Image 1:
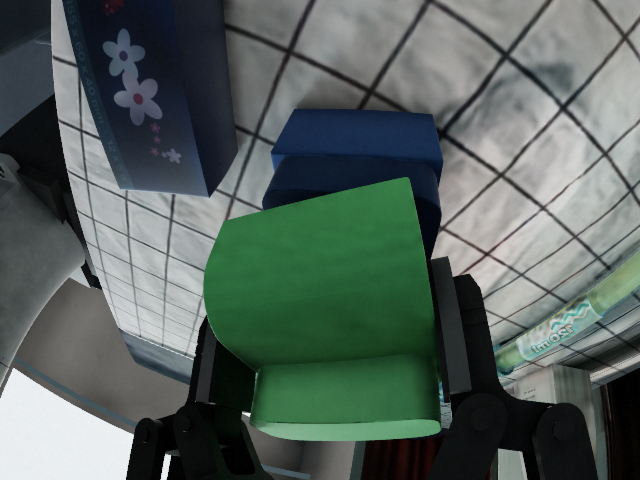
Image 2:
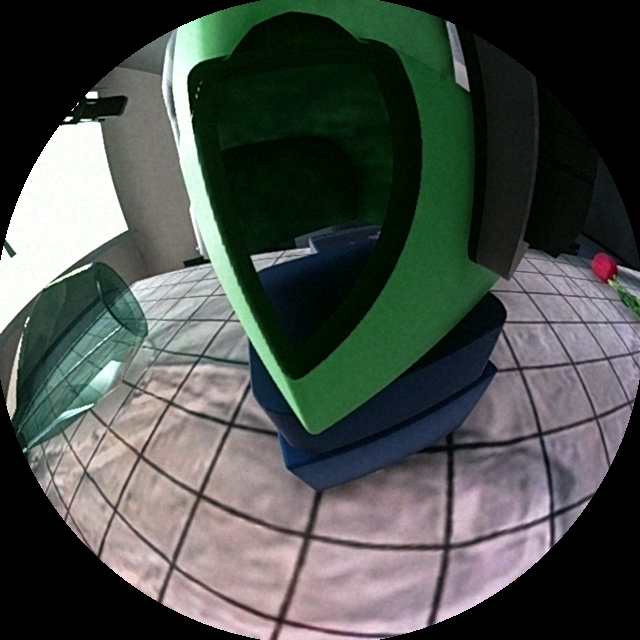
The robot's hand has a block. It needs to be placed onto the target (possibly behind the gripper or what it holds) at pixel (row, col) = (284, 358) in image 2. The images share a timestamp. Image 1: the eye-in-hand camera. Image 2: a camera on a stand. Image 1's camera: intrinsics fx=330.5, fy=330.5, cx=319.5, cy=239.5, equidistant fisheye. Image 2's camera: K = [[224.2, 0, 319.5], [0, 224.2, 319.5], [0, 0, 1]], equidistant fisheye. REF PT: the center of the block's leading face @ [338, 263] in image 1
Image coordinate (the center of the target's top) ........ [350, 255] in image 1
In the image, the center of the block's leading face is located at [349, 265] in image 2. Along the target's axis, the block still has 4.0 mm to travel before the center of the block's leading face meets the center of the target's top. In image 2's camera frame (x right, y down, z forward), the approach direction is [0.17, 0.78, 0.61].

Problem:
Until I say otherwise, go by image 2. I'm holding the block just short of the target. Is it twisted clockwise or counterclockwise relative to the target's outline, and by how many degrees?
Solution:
Counterclockwise, 17 degrees.
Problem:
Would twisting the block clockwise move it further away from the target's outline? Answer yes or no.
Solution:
No
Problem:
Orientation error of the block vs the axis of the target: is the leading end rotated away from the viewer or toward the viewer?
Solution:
away
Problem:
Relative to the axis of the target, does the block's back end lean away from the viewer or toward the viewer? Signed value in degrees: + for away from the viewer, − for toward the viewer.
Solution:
-4
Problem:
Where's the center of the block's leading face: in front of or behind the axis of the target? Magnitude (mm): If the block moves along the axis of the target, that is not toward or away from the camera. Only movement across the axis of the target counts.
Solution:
3.4 mm behind
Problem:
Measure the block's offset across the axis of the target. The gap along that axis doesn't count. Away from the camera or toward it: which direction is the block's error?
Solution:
Away from the camera.
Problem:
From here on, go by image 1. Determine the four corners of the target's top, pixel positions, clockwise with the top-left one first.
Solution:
[255, 187], [447, 199], [417, 304], [284, 292]
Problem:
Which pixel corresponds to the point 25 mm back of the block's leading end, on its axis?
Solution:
[334, 323]
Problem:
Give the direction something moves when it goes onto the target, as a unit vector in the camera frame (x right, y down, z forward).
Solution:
[0.17, -0.73, 0.66]
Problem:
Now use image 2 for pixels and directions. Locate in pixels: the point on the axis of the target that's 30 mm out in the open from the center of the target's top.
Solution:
[343, 164]
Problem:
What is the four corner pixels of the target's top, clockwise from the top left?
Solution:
[246, 272], [393, 235], [521, 313], [252, 429]
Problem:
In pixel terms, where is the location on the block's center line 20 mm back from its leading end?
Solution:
[345, 190]
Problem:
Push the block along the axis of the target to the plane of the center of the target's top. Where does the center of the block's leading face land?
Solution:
[351, 278]
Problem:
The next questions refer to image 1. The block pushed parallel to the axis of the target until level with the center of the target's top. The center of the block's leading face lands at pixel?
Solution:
[339, 255]
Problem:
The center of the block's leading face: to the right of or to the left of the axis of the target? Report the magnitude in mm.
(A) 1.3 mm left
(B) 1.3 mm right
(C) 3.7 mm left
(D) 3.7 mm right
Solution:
C
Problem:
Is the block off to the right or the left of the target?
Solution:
It's off to the left.
